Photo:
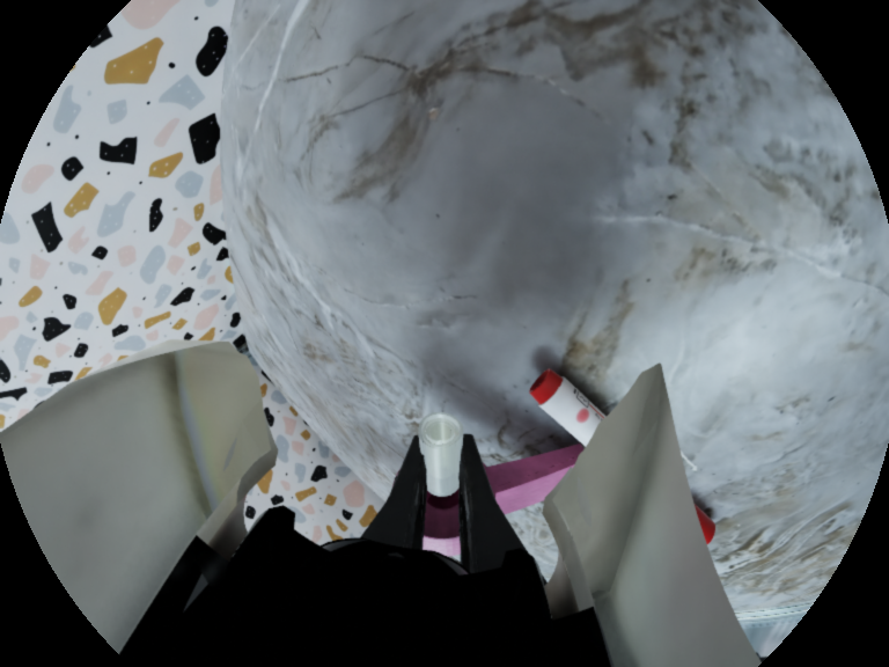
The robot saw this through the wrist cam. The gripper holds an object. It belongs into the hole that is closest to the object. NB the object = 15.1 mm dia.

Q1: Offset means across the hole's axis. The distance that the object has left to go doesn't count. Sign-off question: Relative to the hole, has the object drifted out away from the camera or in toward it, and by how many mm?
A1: In toward the camera, 1.5 mm
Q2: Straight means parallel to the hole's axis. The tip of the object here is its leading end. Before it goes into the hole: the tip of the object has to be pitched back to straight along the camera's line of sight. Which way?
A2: Away from the lens
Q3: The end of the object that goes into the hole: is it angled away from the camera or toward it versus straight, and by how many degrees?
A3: Toward the camera, 5°
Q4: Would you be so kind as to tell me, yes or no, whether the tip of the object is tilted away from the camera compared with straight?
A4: No
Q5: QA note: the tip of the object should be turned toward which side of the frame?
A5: Right
